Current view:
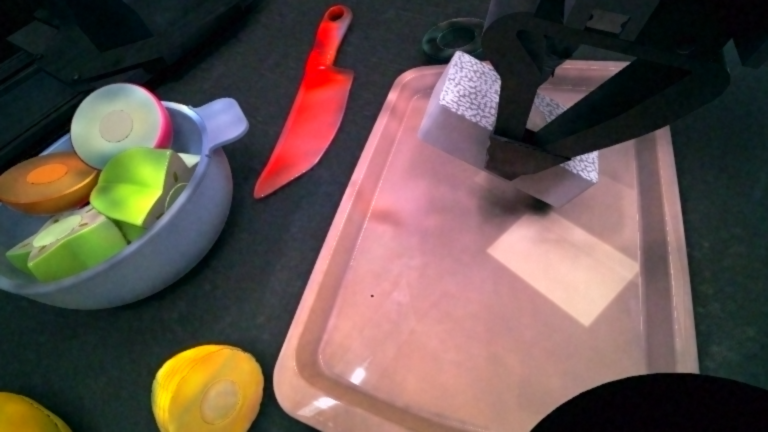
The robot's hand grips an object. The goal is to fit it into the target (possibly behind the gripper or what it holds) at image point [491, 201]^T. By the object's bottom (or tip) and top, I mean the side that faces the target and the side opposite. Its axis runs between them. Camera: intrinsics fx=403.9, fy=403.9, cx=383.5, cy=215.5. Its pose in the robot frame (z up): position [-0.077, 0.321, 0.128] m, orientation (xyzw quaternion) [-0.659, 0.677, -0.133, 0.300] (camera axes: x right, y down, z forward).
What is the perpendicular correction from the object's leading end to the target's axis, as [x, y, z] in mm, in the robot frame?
[-12.5, 3.9, 0.0]

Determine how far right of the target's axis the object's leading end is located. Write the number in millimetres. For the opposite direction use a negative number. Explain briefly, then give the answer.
Bottom at [496, 146], target at [491, 201]
Gap along the axis ≈ 23.7 mm
Pushed straight in, it lands at [496, 180]
Its miss has a component of 6.0 px right
Scale that way ≈ 2.15 px/mm
Offset = 6.0 / 2.15 = 2.8 mm
Answer: 2.8

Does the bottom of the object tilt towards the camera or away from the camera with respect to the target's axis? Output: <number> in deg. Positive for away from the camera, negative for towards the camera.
3

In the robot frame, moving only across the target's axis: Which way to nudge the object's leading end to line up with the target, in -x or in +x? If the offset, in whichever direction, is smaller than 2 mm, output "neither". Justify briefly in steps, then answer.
Move right ≈ -2.8 mm, along [-0.09, -1.00, 0.00]
Move away from the camera ≈ -12.8 mm, along [1.00, -0.09, 0.00]
x: -2.8 × -0.09 + -12.8 × 1.0 = -12.5 mm
Answer: -x

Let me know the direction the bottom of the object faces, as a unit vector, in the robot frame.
[0.09, 0.54, -0.84]

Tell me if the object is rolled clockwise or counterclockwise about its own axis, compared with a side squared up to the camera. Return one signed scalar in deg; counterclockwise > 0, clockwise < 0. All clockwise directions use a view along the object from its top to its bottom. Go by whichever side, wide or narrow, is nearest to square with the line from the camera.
21

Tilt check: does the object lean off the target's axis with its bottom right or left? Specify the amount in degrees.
left, 33 degrees

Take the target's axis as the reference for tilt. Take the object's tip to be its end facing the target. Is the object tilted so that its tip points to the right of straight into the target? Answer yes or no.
no

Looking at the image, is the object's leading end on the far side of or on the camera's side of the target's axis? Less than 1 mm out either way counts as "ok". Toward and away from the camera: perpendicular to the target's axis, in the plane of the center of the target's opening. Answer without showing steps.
far side

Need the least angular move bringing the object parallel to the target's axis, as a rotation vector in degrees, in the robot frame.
[-32, 5, 0]
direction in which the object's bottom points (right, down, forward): [-0.32, 0.46, 0.83]
